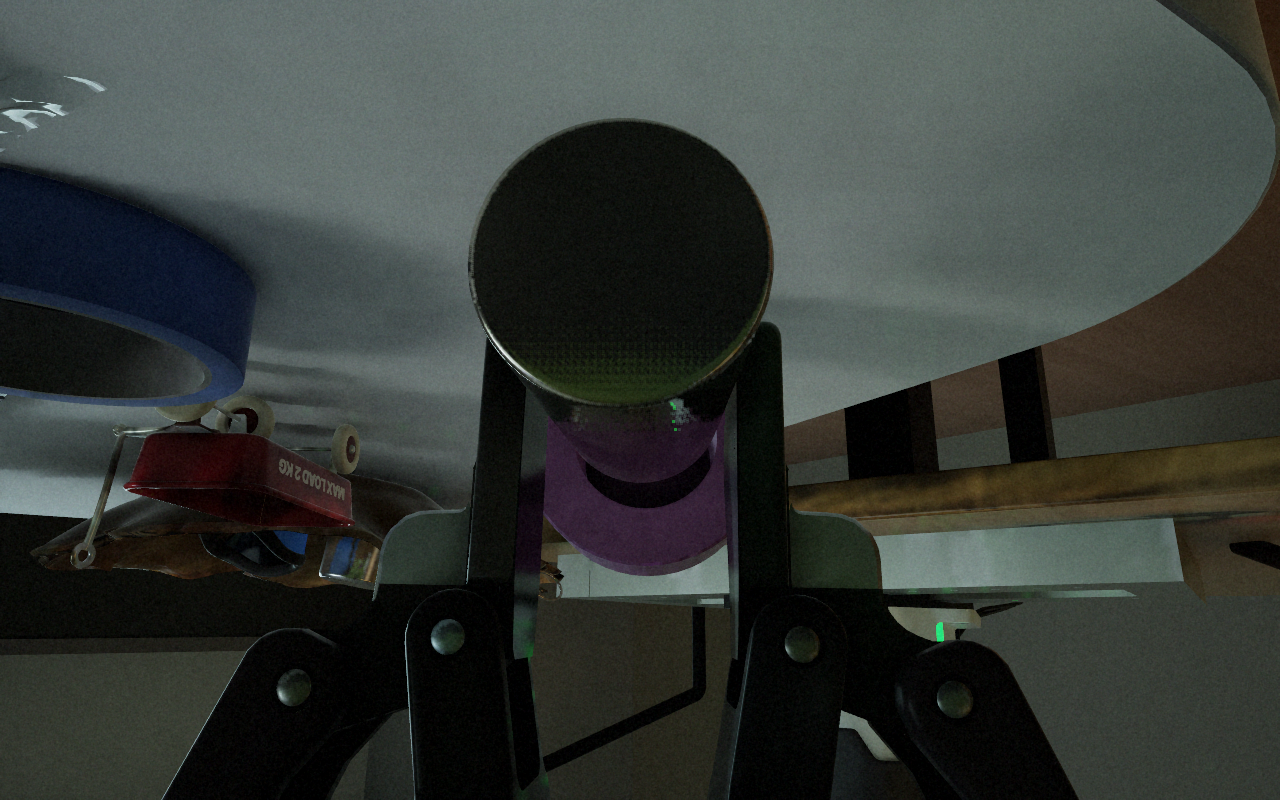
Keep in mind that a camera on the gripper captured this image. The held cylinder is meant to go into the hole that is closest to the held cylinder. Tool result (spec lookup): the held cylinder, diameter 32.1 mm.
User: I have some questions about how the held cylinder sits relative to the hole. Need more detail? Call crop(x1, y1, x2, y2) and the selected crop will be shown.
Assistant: crop(360, 80, 930, 650)
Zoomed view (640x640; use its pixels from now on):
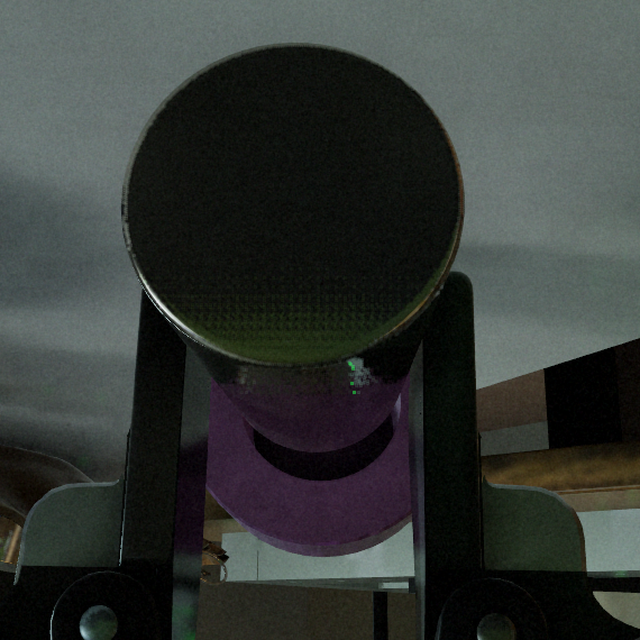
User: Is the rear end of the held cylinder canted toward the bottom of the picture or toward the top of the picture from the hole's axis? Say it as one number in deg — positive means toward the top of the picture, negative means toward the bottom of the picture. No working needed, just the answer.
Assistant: -5
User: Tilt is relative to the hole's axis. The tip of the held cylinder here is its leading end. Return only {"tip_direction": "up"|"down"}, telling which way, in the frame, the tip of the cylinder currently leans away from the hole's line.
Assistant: {"tip_direction": "up"}
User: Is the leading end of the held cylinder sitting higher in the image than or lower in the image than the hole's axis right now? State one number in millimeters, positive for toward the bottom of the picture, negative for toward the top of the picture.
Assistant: +1
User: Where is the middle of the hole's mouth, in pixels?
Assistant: (320, 401)
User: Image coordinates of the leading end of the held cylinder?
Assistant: (315, 363)
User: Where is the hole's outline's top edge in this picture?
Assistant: (320, 324)
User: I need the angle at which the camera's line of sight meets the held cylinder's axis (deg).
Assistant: 11°
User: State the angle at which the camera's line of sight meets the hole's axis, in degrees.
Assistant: 14°
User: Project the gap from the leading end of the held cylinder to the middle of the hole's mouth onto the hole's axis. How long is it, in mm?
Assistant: Unclear when looking along the axis: about 28 to 49 mm. A look from the side would settle it.
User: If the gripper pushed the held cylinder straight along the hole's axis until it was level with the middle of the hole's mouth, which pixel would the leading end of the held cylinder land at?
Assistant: (319, 403)
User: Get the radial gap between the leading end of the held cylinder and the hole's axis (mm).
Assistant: 1 mm
